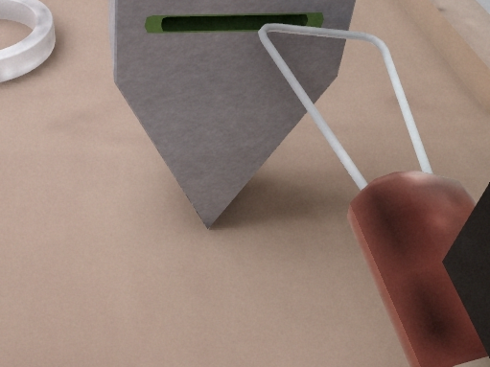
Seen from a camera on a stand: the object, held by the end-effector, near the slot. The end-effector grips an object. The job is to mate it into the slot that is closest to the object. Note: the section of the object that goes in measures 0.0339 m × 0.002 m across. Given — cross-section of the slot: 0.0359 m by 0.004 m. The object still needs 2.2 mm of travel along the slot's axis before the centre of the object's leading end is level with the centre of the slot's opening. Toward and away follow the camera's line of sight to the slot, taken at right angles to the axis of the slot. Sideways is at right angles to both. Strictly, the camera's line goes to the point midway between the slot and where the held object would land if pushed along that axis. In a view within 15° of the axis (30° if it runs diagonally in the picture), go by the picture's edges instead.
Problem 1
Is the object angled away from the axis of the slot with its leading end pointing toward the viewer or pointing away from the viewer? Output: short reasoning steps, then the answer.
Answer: Leading end at (318, 29)
50 mm back along its center line: (400, 193)
If it were straight, that would be at (398, 164)
The difference has a component of 31.2 px away from the viewer
At about 3.63 px/mm, that's 31.2 / 3.63 = 8.6 mm
Its tail end leans asin(8.6 / 50) = 10° that way, so its leading end points toward the viewer
Answer: Toward
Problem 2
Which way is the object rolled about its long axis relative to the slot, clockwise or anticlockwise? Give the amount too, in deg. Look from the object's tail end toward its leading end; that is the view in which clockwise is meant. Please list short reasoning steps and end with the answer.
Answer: Across its leading end, its midline runs from (262, 22) to (371, 35)
Matched to the slot, that would run from (259, 32) to (376, 25)
So it's rolled about 11° clockwise
Answer: 11 degrees clockwise
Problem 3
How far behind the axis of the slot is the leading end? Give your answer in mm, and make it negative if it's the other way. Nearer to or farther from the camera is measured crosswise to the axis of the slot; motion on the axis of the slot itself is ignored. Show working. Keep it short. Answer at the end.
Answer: Leading end at (318, 29), slot at (234, 22)
Gap along the axis ≈ 2.2 mm
Pushed straight in, it lands at (315, 24)
Its miss has a component of 37.8 px away from the viewer
Scale that way ≈ 3.44 px/mm
Offset = 37.8 / 3.44 = 11.0 mm
Answer: 11.0
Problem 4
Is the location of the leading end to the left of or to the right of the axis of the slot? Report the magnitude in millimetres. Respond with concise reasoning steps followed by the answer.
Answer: Leading end at (318, 29), slot at (234, 22)
Gap along the axis ≈ 2.2 mm
Pushed straight in, it lands at (315, 24)
Its miss has a component of 71.8 px to the right
Scale that way ≈ 4.26 px/mm
Offset = 71.8 / 4.26 = 16.9 mm
Answer: 16.9 mm right
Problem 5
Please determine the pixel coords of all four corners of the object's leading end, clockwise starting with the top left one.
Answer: (264, 19), (373, 32), (370, 37), (261, 25)
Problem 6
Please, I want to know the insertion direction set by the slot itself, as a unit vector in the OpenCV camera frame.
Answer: [-0.07, -0.60, 0.80]
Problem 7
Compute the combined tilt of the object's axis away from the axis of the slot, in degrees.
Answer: 10
